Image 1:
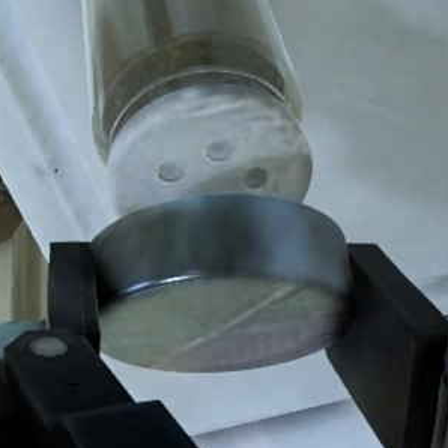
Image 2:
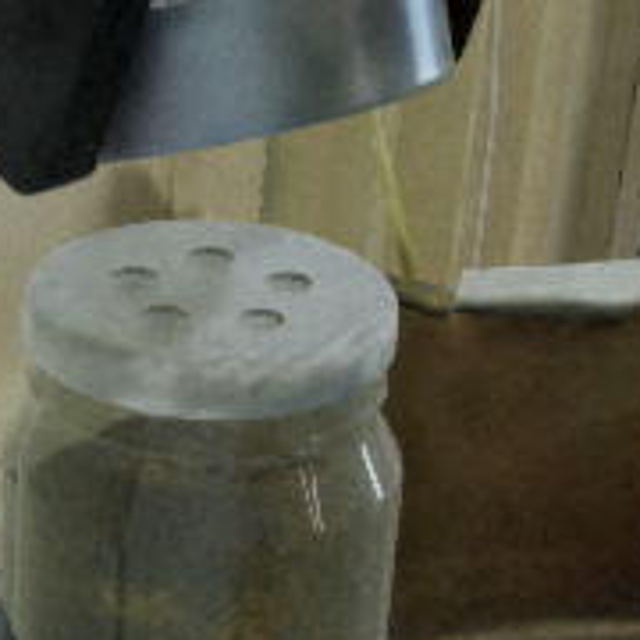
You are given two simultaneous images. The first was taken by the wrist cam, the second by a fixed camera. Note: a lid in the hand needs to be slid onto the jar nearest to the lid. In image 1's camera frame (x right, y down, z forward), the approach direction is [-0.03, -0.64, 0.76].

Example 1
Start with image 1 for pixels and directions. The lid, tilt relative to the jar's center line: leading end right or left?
Right
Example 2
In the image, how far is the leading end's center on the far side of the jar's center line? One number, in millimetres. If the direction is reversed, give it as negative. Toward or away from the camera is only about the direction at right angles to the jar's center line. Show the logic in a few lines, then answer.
Image 1: leading end at (212, 254), jar at (210, 185)
Image 2: leading end at (233, 118), jar at (211, 289)
Let g be the gap along the axis, d the offset away from image 1's camera, and s the offset to the right in image 1
s ≈ -2.2 mm
In image 1 it looks 11.8 mm out along the axis: 0.66 g + 0.76 d + 0.01 s = 11.8
In image 2 it looks 1.1 mm across the axis (right is positive): -0.86 d - 0.51 s = 1.1
Solving: g = 17.9 mm, d = 0.0 mm
So: 0.0
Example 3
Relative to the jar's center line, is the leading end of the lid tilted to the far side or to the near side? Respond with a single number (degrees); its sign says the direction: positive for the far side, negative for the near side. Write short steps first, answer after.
Leading end at (212, 254)
10 mm back along its center line: (217, 308)
If it were straight, that would be at (221, 296)
The difference has a component of 13.7 px to the far side
At about 4.08 px/mm, that's 13.7 / 4.08 = 3.4 mm
Its tail end leans asin(3.4 / 10) = 20° that way, so its leading end points to the near side
So: -20
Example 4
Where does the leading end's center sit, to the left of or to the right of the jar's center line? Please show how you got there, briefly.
Leading end at (212, 254), jar at (210, 185)
Gap along the axis ≈ 18.0 mm
Pushed straight on, it lands at (198, 187)
Its miss has a component of 11.9 px left
Scale that way ≈ 5.4 px/mm
Offset = 11.9 / 5.4 = 2.2 mm
So: Left
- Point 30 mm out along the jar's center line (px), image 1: (236, 303)
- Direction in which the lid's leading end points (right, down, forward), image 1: [-0.01, -0.87, 0.49]
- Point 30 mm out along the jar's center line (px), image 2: (229, 11)
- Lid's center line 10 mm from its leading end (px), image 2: (216, 20)
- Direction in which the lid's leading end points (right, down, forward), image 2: [0.21, 0.95, 0.25]
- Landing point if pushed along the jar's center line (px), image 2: (222, 282)
